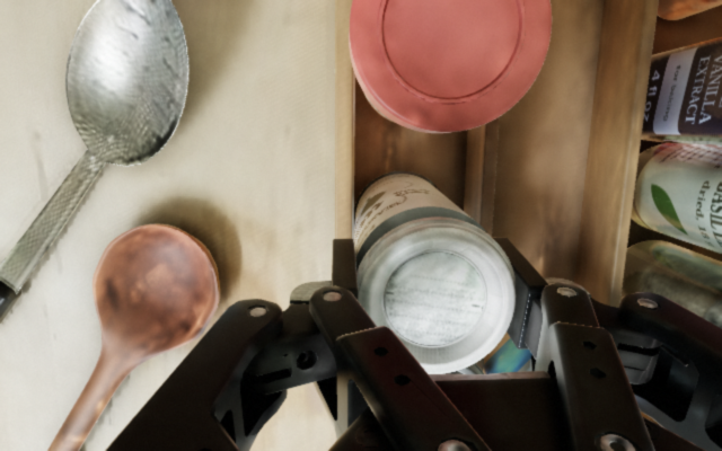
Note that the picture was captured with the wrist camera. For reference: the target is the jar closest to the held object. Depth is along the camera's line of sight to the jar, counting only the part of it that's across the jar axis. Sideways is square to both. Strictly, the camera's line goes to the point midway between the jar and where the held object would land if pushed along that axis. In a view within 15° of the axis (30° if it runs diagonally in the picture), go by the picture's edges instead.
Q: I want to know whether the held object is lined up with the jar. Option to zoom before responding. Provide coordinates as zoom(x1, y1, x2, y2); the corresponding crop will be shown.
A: zoom(330, 150, 610, 430)
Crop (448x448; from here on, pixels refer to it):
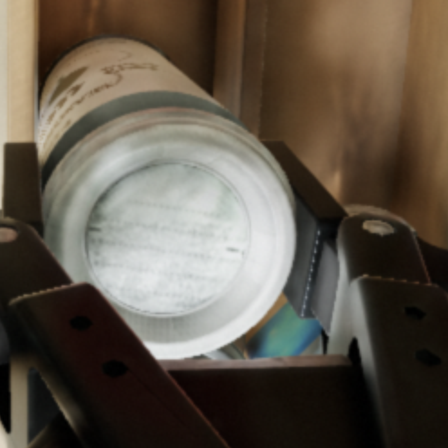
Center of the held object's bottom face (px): (164, 234)
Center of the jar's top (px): (156, 212)
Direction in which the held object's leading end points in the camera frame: [-0.03, -0.26, 0.96]
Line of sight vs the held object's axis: 26°
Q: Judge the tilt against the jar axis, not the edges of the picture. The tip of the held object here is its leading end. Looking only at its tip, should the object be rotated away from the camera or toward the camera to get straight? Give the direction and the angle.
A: Away from the camera, 4°
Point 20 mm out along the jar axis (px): (171, 249)
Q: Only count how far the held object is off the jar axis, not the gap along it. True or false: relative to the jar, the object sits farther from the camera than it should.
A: True
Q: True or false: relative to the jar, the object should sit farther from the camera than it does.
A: False
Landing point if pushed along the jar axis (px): (159, 222)
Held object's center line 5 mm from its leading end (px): (169, 245)
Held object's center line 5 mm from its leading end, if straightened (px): (168, 243)
